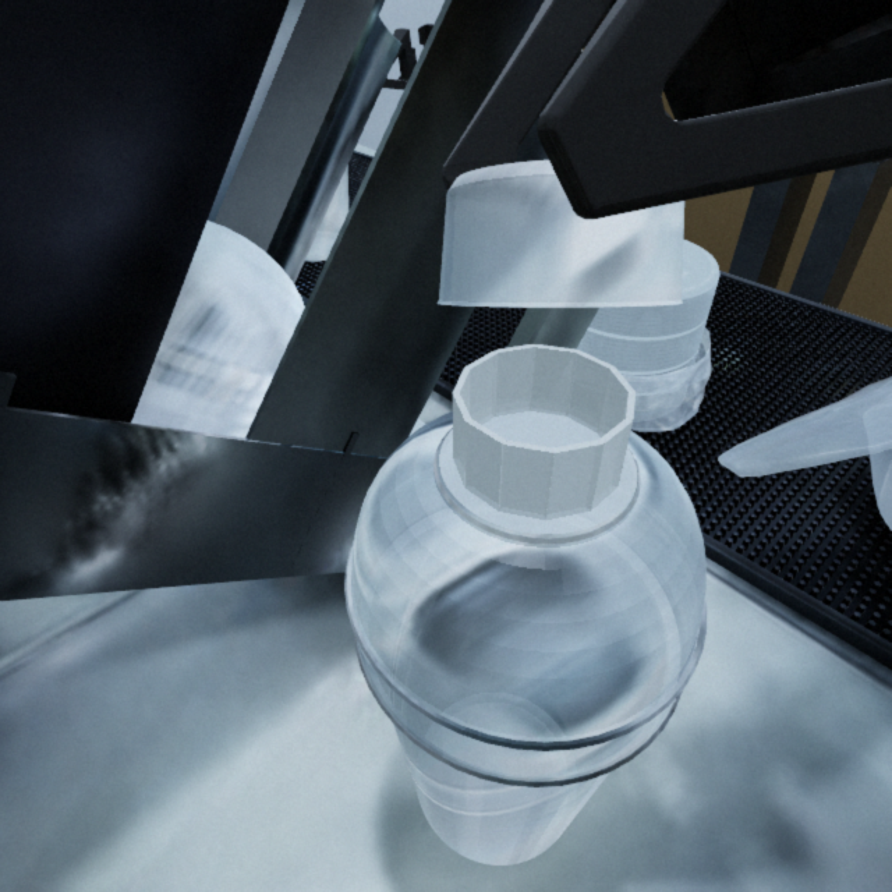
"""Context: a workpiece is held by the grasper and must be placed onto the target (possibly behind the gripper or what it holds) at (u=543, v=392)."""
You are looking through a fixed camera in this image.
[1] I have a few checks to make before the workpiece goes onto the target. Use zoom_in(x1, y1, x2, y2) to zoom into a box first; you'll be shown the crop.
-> zoom_in(380, 100, 860, 580)
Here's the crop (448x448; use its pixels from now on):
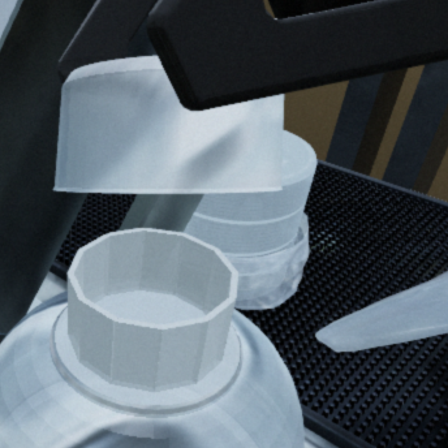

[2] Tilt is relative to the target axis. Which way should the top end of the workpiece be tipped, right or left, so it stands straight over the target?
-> It should be tipped right.

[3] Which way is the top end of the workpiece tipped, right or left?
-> It's tipped left.

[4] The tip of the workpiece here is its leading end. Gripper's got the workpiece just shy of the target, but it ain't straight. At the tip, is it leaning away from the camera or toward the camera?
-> Toward

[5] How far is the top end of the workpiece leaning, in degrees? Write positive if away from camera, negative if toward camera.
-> +26°
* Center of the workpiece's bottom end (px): (163, 189)
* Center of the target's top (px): (152, 272)
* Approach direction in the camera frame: [0.01, 0.76, 0.66]
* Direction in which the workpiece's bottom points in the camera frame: [0.01, 0.97, 0.25]
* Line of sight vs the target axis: 54°
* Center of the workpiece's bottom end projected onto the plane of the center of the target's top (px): (154, 273)
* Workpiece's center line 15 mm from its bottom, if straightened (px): (172, 111)
